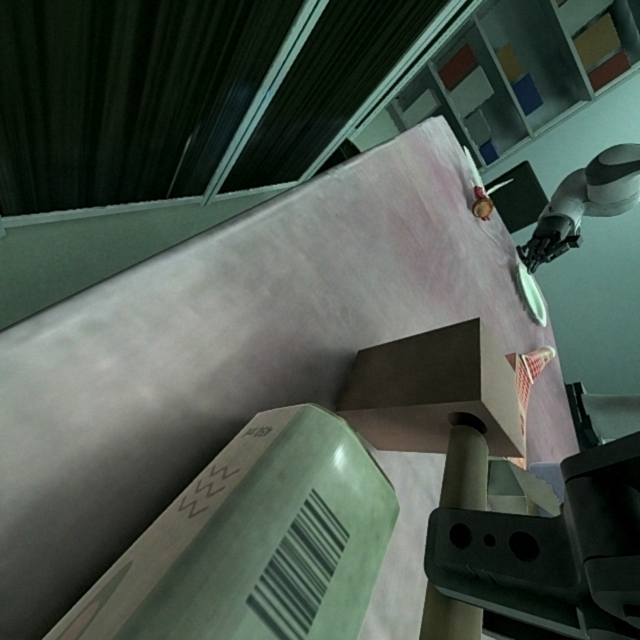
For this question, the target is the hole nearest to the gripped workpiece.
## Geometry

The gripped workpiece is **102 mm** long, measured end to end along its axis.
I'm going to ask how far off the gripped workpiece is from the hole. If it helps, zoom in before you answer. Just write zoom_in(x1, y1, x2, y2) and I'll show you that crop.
zoom_in(400, 380, 540, 520)
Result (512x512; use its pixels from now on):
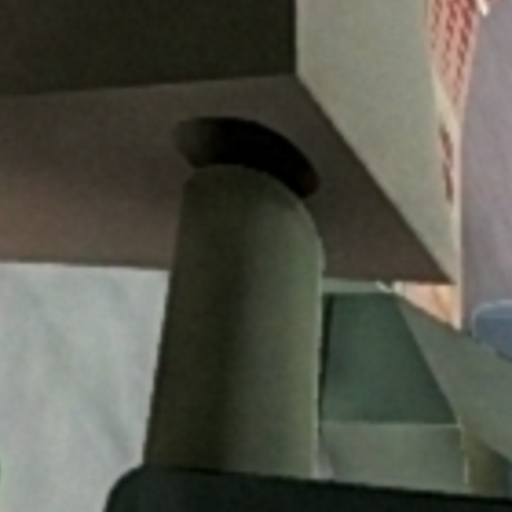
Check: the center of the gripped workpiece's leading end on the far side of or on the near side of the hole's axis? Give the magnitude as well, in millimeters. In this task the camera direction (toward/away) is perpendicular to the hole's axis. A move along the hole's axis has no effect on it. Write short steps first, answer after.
Leading end at (252, 207), hole at (244, 159)
Gap along the axis ≈ 1.4 mm
Pushed straight in, it lands at (252, 196)
Its miss has a component of 35.9 px to the far side
Scale that way ≈ 4.03 px/mm
Offset = 35.9 / 4.03 = 8.9 mm
So: 8.9 mm to the far side
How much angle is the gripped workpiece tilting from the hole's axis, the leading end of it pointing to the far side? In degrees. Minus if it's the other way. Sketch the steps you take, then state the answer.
Leading end at (252, 207)
20 mm back along its center line: (237, 360)
If it were straight, that would be at (249, 372)
The difference has a component of 7.3 px to the near side
At about 3.47 px/mm, that's 7.3 / 3.47 = 2.1 mm
Its tail end leans asin(2.1 / 20) = 6° that way, so its leading end points to the far side
So: 6
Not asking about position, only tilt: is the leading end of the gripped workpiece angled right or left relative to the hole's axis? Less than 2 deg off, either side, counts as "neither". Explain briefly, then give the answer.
Leading end at (252, 207)
20 mm back along its center line: (237, 360)
If it were straight, that would be at (249, 372)
The difference has a component of 12.3 px left
At about 10.31 px/mm, that's 12.3 / 10.31 = 1.2 mm
Its tail end leans asin(1.2 / 20) = 3° that way, so its leading end points right
So: right
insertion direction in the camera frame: [0.37, -0.66, 0.65]
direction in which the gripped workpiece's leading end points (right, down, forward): [0.46, -0.58, 0.68]
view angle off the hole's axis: 60 deg
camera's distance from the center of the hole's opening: 14.6 cm
